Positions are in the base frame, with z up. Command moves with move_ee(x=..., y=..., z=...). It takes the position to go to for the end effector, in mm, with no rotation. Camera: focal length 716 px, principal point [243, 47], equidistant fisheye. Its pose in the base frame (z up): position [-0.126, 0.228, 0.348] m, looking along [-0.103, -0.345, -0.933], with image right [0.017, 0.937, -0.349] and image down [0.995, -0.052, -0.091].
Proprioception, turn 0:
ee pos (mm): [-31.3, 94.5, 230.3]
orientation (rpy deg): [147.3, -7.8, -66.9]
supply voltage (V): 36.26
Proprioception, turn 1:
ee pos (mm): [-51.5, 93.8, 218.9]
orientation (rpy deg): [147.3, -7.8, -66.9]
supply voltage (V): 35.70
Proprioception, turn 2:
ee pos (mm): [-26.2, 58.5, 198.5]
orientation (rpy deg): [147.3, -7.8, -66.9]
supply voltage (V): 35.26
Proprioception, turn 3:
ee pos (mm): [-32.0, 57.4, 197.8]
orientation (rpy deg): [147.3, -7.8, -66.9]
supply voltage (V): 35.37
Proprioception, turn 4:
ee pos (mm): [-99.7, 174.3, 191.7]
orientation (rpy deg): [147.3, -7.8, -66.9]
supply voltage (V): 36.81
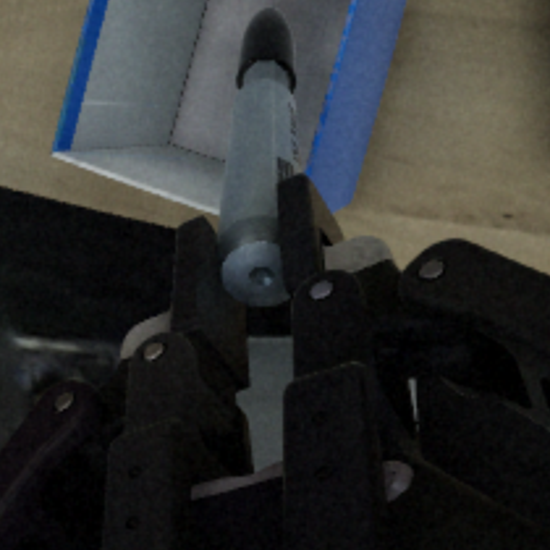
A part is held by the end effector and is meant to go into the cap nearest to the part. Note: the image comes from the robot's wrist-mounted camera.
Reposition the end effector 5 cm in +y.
move_ee(x=-99.7, y=224.3, z=191.7)
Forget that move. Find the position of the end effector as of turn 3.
[-32.0, 57.4, 197.8]
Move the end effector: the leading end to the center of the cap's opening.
move_ee(x=-99.3, y=173.2, z=187.8)
